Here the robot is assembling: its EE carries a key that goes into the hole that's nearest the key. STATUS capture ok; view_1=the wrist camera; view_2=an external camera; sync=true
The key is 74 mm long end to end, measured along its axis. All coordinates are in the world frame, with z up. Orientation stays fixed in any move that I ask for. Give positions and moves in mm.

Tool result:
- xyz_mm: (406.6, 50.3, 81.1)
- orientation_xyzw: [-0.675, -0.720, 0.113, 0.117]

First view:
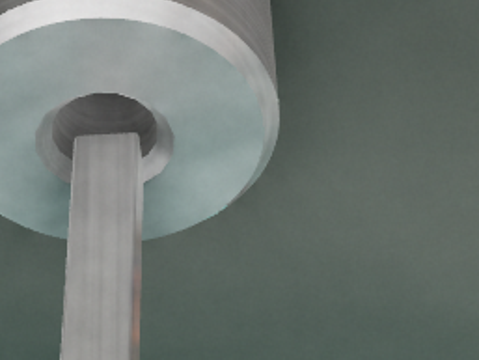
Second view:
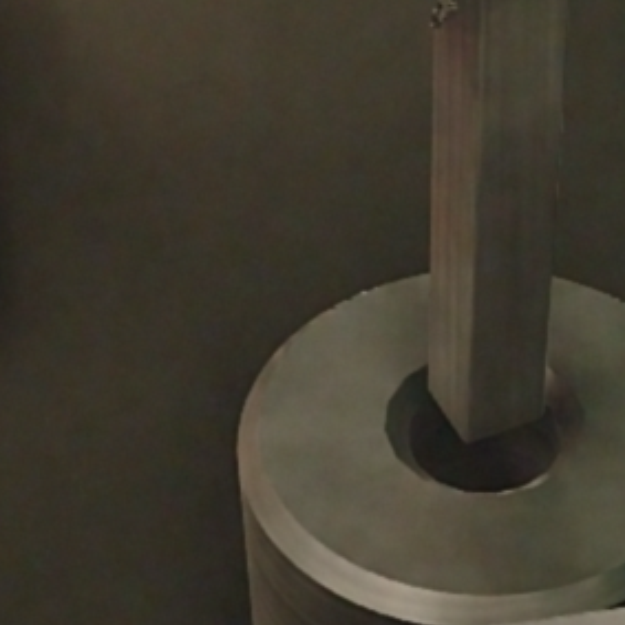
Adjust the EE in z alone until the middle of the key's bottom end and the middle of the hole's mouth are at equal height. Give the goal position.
(406.6, 50.3, 79.9)
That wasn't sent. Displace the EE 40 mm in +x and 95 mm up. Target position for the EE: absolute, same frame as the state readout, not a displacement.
(446.6, 50.3, 176.1)
